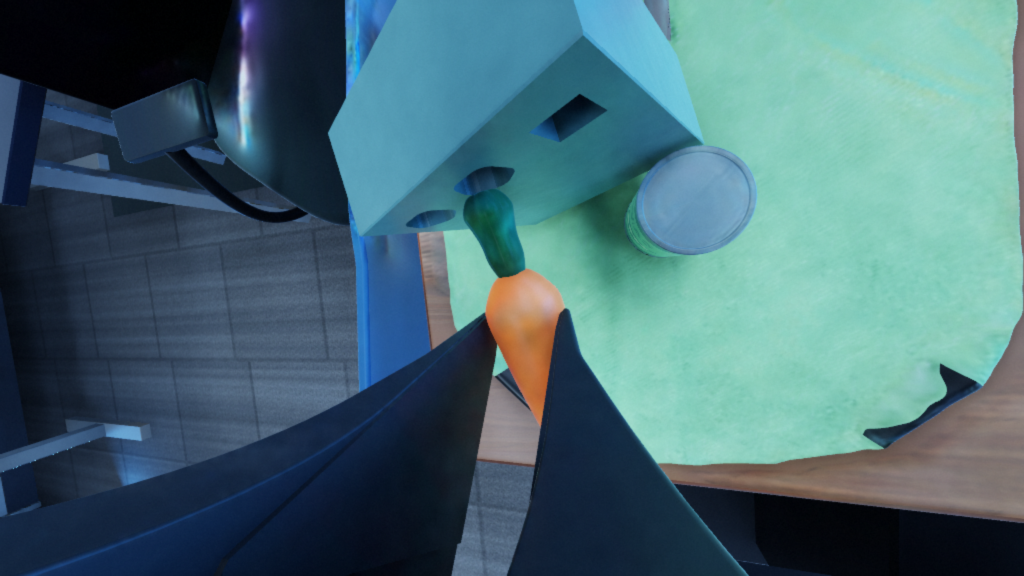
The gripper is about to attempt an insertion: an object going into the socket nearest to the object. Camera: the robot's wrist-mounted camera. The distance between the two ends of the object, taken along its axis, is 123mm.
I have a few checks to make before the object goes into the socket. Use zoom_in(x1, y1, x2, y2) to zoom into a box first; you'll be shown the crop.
zoom_in(350, 120, 610, 380)
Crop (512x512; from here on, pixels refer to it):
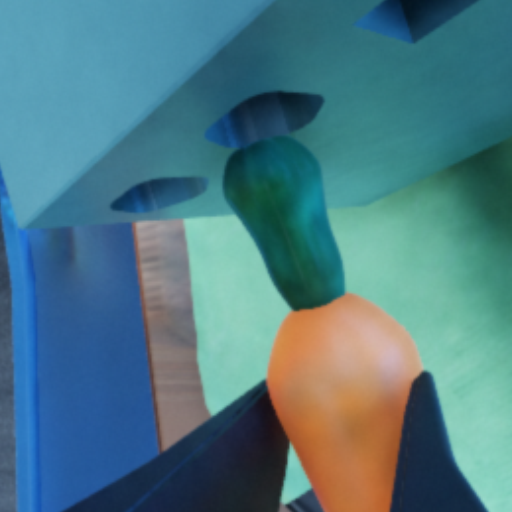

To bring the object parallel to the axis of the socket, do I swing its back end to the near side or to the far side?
Near side

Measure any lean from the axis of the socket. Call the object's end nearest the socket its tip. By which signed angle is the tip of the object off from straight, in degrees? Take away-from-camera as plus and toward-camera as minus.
-12°

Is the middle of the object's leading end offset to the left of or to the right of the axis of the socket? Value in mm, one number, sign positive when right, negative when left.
-2.5

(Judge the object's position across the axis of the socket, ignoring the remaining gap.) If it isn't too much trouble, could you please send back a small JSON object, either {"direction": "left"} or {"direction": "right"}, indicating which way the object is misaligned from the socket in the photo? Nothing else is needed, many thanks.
{"direction": "left"}

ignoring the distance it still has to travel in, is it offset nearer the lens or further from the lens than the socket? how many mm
further from the lens, 4.3 mm

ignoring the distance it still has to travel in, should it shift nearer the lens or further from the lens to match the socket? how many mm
nearer the lens, 4.3 mm

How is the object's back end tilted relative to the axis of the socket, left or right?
Right

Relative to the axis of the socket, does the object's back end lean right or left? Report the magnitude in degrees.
Right, 3°
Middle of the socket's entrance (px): (265, 120)
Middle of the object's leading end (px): (257, 142)
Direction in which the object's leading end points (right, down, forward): [-0.34, -0.92, -0.20]
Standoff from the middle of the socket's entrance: 1.7 mm
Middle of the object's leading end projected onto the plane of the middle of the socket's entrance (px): (254, 133)
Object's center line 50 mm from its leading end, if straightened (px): (341, 416)
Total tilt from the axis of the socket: 12°
